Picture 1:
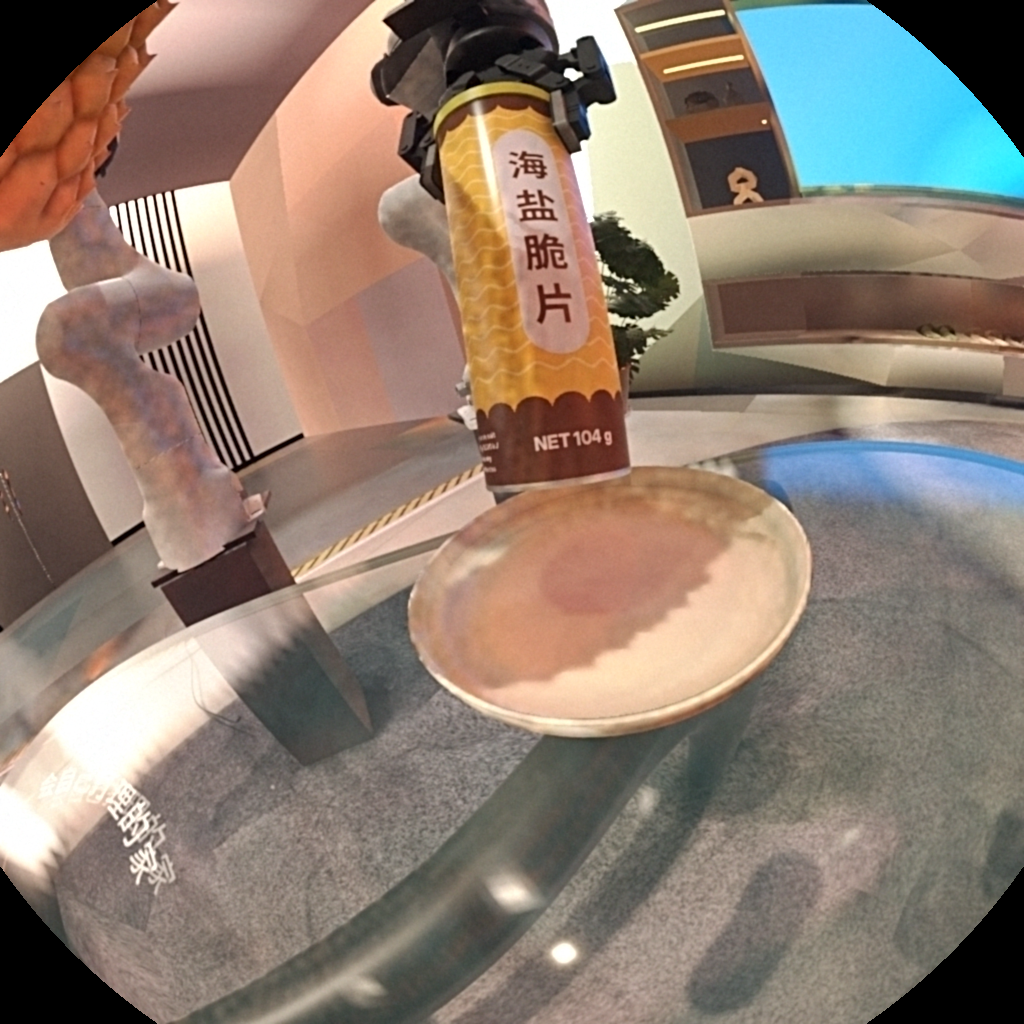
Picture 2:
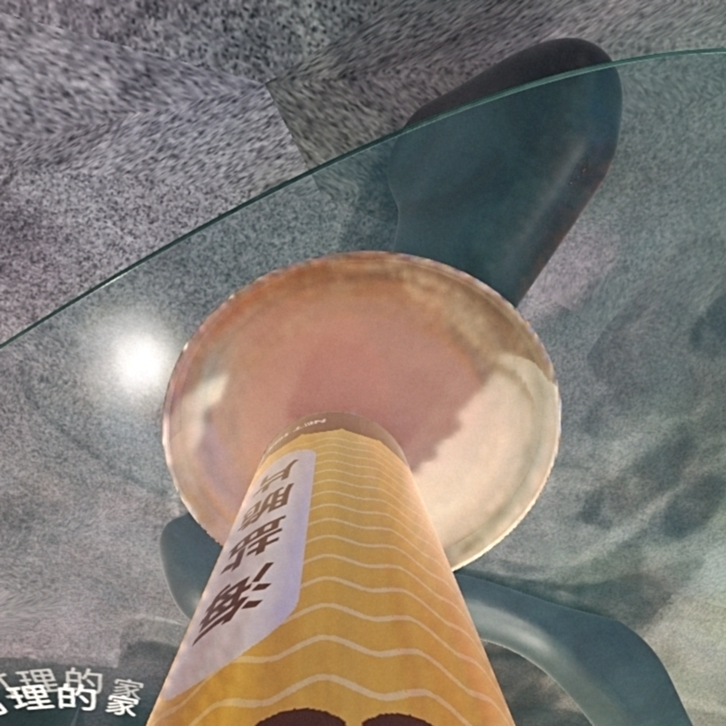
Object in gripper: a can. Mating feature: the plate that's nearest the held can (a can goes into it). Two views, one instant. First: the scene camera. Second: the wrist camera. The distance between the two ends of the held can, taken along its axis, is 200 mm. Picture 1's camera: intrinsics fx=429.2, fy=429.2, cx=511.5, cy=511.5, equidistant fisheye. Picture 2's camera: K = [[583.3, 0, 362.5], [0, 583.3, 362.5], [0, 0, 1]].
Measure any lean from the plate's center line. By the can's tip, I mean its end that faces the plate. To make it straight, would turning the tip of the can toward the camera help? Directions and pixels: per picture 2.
Yes
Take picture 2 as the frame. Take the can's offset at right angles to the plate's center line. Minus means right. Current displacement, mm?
14.9 mm
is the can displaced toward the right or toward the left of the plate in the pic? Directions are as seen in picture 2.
toward the left
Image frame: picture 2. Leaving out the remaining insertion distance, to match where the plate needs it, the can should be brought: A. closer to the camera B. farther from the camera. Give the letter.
B
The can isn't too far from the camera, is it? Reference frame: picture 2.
No, it isn't.
